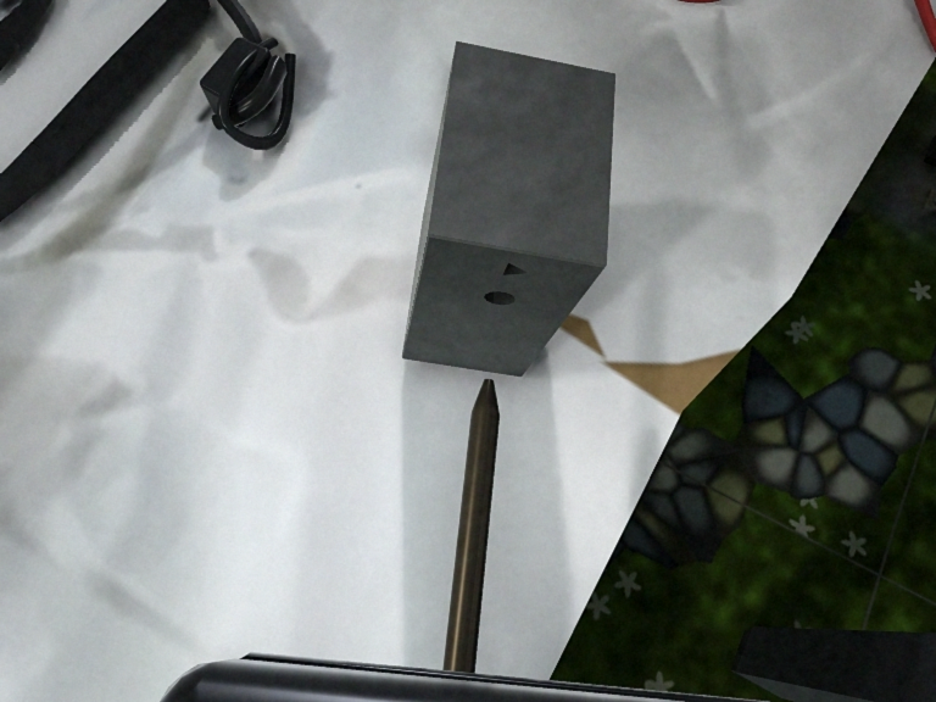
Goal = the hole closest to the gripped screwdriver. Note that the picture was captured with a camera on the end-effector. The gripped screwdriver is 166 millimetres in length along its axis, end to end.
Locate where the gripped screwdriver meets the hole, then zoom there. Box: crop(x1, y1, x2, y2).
crop(320, 270, 610, 560)
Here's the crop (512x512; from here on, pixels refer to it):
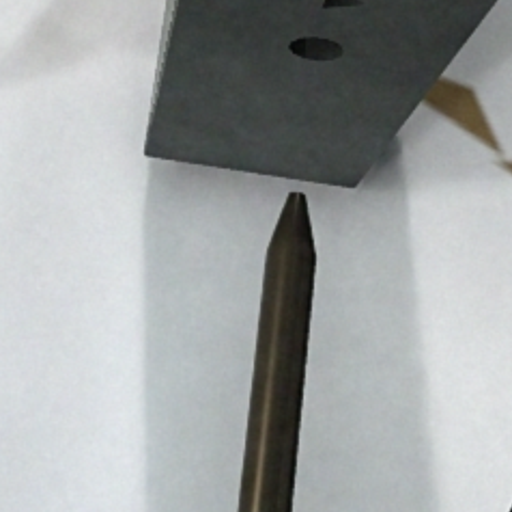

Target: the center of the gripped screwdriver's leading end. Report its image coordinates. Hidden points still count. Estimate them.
[297, 194]

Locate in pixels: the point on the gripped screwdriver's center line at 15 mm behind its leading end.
[283, 327]

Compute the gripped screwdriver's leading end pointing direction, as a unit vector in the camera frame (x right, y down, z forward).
[0.11, -0.95, 0.30]

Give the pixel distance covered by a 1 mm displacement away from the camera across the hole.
3.6

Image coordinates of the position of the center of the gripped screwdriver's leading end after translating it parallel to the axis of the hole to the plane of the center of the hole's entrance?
[312, 41]

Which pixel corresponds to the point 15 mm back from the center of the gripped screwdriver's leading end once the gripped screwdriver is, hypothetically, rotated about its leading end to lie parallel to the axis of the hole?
[283, 326]

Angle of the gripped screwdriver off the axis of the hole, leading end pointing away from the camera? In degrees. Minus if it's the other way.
-2.8

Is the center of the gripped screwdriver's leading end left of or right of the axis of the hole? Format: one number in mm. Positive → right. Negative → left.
-0.5

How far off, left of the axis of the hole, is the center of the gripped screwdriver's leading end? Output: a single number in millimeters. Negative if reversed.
0.5

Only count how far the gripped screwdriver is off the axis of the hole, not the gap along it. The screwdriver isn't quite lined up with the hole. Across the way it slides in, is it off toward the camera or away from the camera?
toward

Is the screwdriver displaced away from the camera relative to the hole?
No
